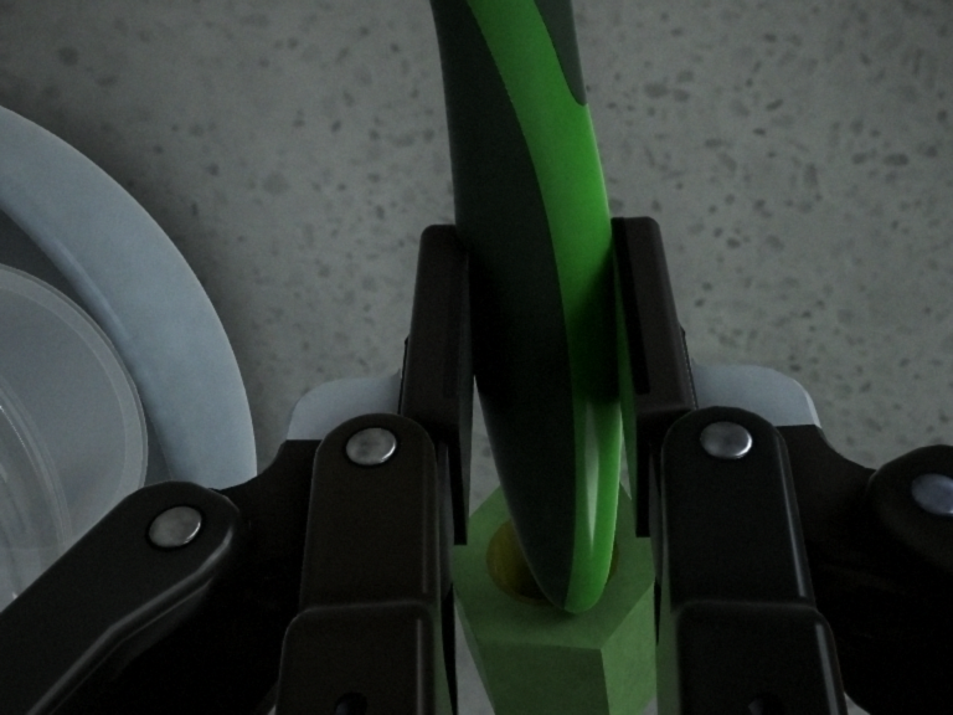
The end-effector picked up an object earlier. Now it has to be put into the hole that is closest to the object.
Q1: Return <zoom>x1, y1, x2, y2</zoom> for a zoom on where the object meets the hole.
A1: <zoom>260, 135, 840, 715</zoom>
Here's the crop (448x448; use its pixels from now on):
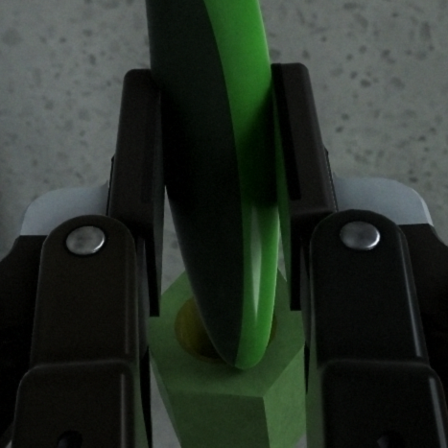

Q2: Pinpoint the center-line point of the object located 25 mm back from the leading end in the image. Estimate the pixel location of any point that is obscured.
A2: [231, 260]

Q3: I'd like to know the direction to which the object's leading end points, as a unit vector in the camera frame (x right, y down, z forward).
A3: [0.15, 0.88, 0.45]

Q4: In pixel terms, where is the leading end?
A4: [244, 363]

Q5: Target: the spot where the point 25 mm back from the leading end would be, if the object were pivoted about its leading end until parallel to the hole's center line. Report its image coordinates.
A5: [233, 287]

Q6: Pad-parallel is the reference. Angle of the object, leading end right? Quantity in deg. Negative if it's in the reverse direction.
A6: 4

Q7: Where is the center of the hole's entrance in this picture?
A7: [225, 324]

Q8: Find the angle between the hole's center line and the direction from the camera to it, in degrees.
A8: 35

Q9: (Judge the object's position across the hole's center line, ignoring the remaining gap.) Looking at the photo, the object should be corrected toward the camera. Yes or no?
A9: No

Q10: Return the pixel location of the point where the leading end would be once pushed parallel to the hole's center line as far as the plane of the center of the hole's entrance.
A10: [245, 365]

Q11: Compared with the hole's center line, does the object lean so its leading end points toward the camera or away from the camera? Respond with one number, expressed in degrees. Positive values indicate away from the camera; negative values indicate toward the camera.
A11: -16

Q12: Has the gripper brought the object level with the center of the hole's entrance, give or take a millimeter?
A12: Yes

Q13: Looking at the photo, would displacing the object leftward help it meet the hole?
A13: Yes

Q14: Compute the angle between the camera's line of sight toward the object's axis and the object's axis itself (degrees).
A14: 49

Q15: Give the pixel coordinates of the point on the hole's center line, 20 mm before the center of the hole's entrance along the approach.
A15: [214, 264]
